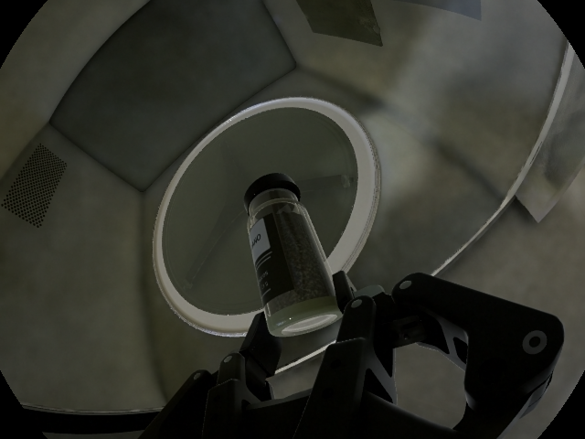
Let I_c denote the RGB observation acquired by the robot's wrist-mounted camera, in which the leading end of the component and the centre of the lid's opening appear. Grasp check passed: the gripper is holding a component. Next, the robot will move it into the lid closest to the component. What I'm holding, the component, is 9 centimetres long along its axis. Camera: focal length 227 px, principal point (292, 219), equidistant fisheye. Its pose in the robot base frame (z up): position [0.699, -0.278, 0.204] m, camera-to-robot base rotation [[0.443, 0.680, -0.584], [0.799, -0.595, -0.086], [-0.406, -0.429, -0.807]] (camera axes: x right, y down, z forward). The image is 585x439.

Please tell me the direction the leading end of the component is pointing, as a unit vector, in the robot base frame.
[-0.98, 0.18, -0.09]

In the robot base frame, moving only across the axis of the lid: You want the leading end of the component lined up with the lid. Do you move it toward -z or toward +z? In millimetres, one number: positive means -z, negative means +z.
5

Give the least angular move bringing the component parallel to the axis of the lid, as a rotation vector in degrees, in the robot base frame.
[0, 4, 10]

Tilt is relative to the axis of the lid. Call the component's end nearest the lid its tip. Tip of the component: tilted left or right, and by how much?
Right by 11°

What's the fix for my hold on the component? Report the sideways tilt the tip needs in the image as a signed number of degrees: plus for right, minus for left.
-11°

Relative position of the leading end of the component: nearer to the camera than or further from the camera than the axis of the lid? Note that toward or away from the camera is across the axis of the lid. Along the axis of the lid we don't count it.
nearer

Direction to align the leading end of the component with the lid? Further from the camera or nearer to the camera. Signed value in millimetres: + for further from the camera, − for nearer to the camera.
4

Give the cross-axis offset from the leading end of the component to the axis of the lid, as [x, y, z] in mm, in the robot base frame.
[0.1, 1.4, -4.7]

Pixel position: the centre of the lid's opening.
(275, 204)

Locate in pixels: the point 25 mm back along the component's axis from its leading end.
(281, 233)

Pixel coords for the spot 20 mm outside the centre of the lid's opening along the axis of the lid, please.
(285, 222)

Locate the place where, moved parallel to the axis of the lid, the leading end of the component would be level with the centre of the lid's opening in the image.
(270, 202)

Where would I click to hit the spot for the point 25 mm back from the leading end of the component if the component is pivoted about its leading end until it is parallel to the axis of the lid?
(287, 231)

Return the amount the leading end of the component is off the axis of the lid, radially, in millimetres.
5
